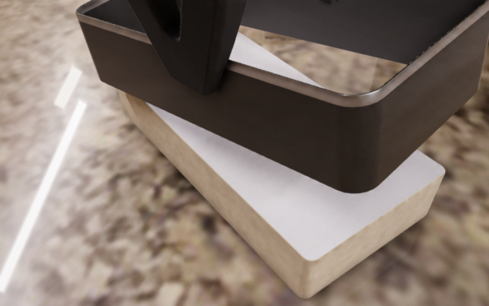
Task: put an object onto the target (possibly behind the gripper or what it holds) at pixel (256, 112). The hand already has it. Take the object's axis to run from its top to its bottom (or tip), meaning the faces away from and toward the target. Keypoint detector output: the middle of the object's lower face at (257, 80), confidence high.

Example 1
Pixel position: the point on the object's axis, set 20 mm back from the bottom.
(249, 13)
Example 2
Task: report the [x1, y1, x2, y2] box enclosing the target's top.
[110, 20, 452, 267]
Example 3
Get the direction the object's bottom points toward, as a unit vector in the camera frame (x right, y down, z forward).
[0.21, 0.74, 0.64]
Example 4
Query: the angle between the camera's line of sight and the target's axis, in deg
50 degrees
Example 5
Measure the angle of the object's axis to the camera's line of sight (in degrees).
61 degrees
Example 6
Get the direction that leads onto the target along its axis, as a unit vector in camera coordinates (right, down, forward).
[0.08, 0.66, 0.75]
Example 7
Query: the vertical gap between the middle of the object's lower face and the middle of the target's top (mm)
12 mm
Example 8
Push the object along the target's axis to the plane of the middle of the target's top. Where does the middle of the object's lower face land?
(256, 113)
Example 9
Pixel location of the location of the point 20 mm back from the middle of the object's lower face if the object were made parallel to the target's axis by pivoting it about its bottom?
(259, 16)
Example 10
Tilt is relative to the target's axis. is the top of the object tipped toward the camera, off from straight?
no
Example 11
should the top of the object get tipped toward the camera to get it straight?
yes
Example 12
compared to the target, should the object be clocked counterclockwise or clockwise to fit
clockwise
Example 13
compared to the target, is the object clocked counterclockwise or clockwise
counterclockwise
